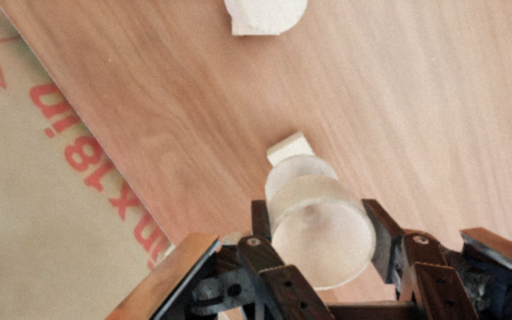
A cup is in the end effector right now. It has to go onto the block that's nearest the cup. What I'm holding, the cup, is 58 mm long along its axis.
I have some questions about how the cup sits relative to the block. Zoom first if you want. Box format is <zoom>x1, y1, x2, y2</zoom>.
<zoom>180, 80, 400, 300</zoom>
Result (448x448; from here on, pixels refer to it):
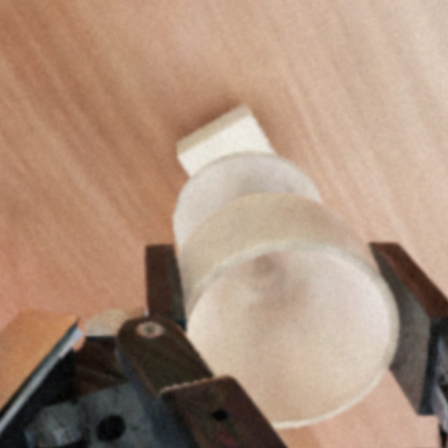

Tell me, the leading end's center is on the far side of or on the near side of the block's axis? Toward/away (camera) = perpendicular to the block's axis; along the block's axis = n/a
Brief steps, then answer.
Leading end at [246, 217], block at [233, 169]
Gap along the axis ≈ 46.5 mm
Pushed straight on, it lands at [229, 158]
Its miss has a component of 12.4 px to the near side
Scale that way ≈ 2.68 px/mm
Offset = 12.4 / 2.68 = 4.6 mm
=> near side

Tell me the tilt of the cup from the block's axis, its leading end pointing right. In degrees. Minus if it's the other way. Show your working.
Leading end at [246, 217]
50 mm back along its center line: [281, 320]
If it were straight, that would be at [275, 320]
The difference has a component of 5.8 px right
At about 4.66 px/mm, that's 5.8 / 4.66 = 1.2 mm
Its back end leans asin(1.2 / 50) = 1° that way, so its leading end points left
=> -1

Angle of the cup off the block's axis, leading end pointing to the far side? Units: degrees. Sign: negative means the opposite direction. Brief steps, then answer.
Leading end at [246, 217]
50 mm back along its center line: [281, 320]
If it were straight, that would be at [275, 320]
The difference has a component of 1.5 px to the far side
At about 3.89 px/mm, that's 1.5 / 3.89 = 0.4 mm
Its back end leans asin(0.4 / 50) = 0° that way
=> 0

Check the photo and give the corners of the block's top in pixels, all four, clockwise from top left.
[175, 157], [250, 114], [291, 182], [218, 222]

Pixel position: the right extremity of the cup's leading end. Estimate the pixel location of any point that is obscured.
[318, 197]

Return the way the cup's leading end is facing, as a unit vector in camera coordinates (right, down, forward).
[-0.03, -0.37, 0.93]
